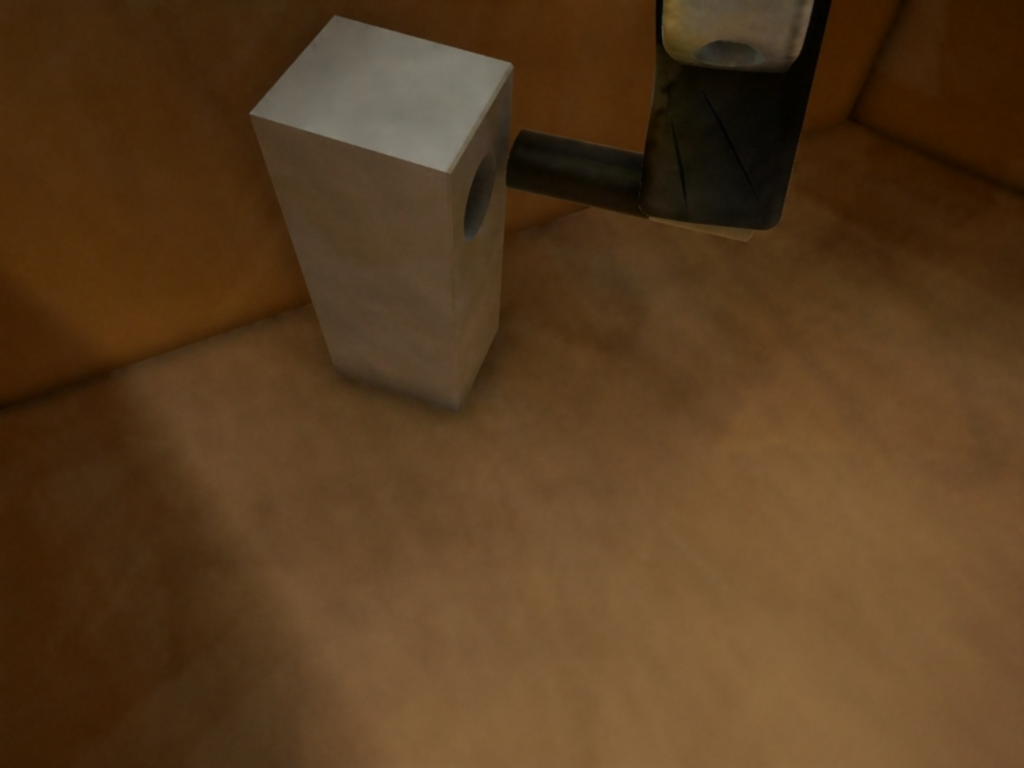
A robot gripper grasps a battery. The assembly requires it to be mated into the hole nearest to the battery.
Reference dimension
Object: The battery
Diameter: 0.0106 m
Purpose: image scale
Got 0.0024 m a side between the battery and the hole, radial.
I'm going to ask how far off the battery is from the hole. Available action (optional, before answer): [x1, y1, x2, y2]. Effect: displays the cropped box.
[370, 0, 670, 300]
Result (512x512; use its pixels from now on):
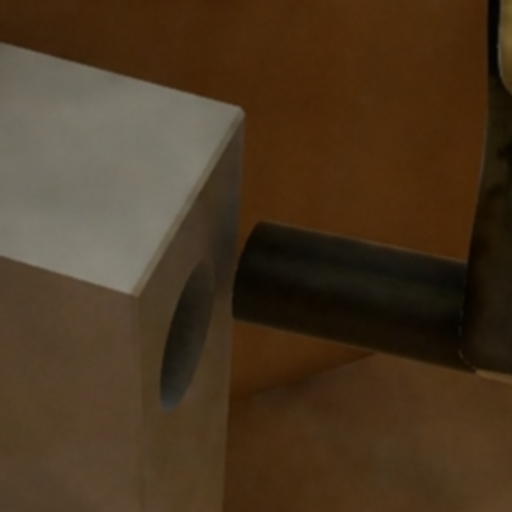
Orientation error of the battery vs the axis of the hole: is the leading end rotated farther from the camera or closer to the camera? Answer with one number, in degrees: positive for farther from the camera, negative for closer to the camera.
3
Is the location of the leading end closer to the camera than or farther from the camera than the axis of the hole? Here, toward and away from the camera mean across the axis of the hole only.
Farther
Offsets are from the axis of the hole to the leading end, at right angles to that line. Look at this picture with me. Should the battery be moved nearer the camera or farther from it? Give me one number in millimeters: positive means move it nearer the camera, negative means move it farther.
+7 mm
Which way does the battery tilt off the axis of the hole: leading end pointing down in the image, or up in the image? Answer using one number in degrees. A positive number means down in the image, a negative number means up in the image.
3
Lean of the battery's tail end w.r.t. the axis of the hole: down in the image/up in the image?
Up
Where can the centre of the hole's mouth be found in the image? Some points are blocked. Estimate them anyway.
(188, 335)
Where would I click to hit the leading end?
(245, 270)
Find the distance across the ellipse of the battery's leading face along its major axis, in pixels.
106 px
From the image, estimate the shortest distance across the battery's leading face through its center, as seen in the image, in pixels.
26 px
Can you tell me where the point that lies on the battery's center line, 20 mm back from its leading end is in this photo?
(433, 312)
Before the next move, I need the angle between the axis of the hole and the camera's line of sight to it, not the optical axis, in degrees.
75°
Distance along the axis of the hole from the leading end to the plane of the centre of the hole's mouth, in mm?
2 mm
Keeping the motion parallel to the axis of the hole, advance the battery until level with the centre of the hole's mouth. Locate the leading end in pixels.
(223, 263)
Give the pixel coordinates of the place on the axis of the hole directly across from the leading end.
(210, 342)
